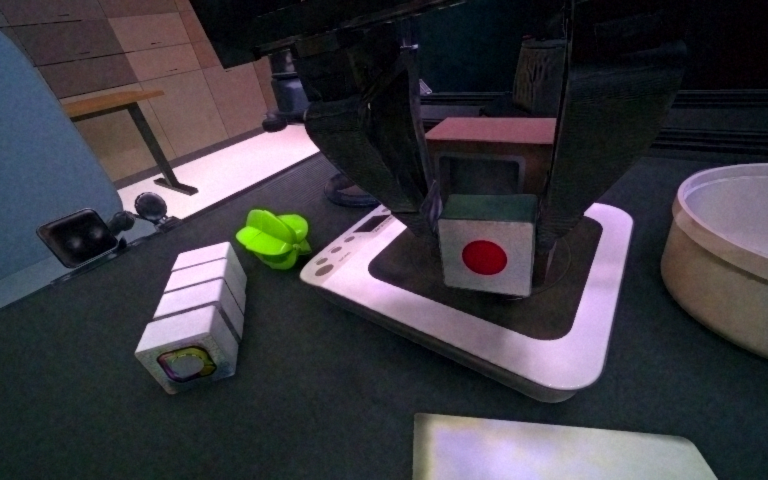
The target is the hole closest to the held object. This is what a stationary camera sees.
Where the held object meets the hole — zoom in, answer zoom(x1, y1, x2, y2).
zoom(400, 40, 650, 290)
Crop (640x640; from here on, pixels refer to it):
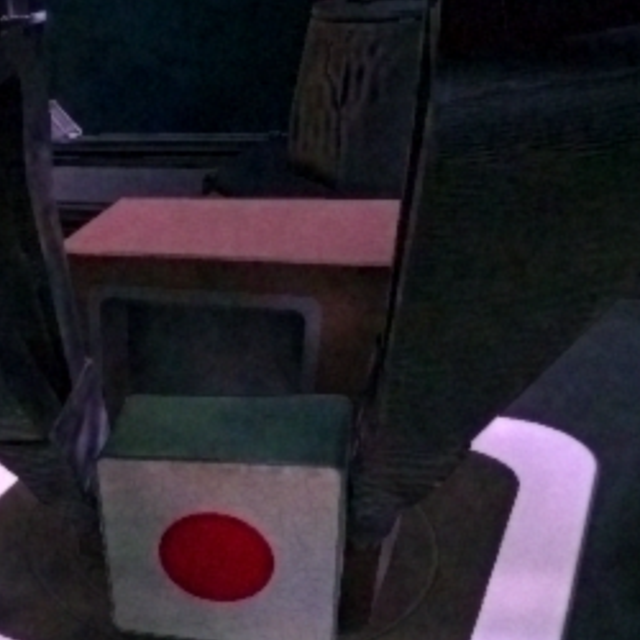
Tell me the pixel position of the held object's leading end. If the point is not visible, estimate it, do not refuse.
(234, 486)
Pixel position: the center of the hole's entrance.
(195, 399)
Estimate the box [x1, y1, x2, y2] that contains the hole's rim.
[98, 296, 307, 500]
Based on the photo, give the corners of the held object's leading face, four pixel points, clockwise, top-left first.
(124, 392), (353, 393), (342, 578), (140, 560)
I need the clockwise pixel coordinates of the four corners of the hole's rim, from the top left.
(98, 296), (307, 310), (290, 500), (107, 468)
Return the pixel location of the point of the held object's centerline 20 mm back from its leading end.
(216, 552)
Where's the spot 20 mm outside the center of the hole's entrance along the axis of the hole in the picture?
(157, 449)
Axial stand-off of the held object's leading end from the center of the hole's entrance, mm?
13.4 mm
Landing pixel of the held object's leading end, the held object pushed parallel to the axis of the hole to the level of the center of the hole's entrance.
(255, 450)
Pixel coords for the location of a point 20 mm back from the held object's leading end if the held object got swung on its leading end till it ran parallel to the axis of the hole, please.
(198, 548)
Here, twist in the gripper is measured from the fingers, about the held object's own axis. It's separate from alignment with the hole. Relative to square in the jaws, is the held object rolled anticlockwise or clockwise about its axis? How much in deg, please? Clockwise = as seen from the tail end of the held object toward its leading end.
Clockwise, 1°
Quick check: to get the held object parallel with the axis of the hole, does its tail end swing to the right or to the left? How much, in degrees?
Left, 8°
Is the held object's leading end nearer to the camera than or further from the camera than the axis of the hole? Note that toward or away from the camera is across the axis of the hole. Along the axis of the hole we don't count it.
Further
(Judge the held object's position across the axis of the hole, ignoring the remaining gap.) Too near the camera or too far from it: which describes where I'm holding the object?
Too far from it.
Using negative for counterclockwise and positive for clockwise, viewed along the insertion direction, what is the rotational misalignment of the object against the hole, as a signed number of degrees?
-3°
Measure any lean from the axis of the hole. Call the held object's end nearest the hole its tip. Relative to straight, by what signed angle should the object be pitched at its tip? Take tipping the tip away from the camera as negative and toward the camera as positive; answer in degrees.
+3°
